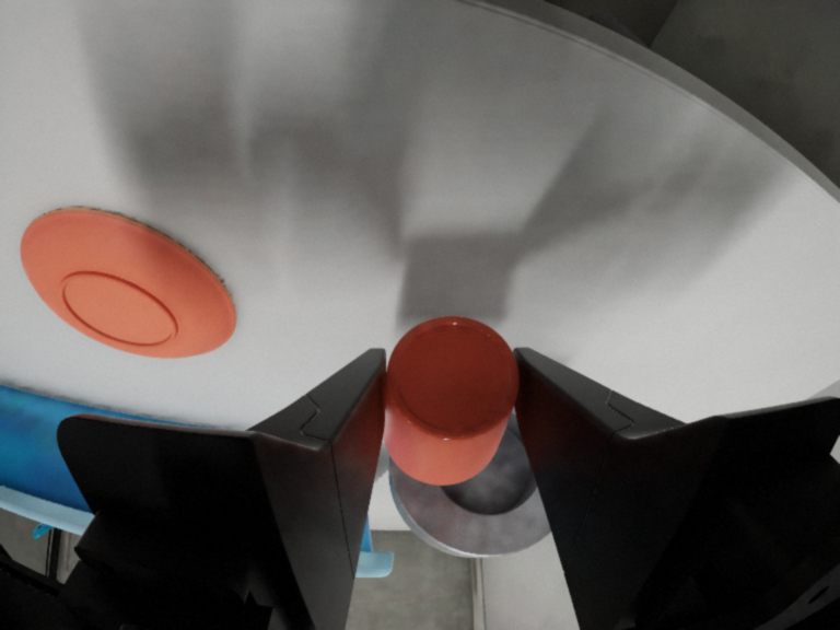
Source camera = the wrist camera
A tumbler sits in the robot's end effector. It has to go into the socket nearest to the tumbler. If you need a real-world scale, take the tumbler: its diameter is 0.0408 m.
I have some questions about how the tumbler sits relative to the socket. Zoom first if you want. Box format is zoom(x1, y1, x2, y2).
zoom(290, 240, 670, 620)
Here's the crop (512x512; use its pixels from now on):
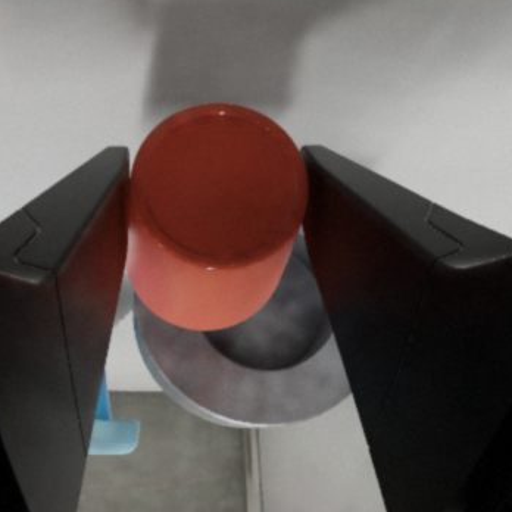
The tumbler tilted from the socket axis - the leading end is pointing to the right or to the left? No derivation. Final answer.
right
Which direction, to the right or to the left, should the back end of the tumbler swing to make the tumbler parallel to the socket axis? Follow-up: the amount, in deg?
right, 4.9°
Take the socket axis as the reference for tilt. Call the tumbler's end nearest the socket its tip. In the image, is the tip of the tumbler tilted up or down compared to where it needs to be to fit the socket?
up
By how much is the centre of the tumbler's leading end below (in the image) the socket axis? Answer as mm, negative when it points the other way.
-6
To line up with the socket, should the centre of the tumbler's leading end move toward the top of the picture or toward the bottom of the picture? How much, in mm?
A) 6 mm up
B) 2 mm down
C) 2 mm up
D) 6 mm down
D
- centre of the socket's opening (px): (268, 295)
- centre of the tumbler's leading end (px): (204, 251)
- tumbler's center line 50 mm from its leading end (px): (219, 186)
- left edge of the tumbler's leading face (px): (124, 250)
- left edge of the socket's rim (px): (191, 295)
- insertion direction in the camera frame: [-0.09, 0.54, 0.84]
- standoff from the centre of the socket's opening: 23 mm
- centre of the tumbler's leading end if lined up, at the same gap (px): (289, 273)
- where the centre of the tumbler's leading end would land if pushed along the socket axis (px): (194, 275)
